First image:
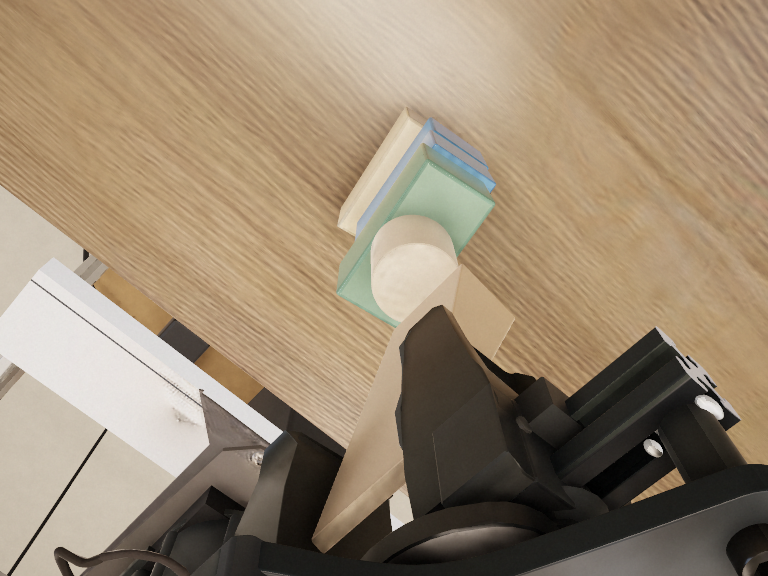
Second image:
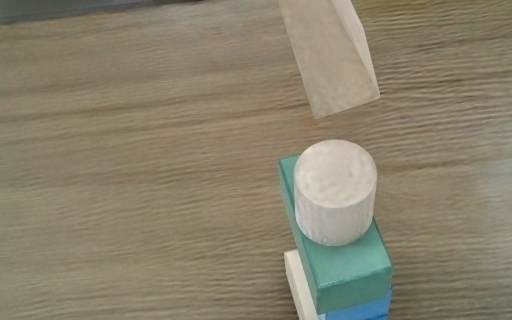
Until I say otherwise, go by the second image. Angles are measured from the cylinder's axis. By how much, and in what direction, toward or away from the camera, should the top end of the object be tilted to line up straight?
6° away from the camera

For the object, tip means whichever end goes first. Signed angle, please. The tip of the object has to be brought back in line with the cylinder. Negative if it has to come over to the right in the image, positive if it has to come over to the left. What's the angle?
15°

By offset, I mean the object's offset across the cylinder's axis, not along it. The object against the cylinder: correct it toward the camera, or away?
toward the camera

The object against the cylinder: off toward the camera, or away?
away

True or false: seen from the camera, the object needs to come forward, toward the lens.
True
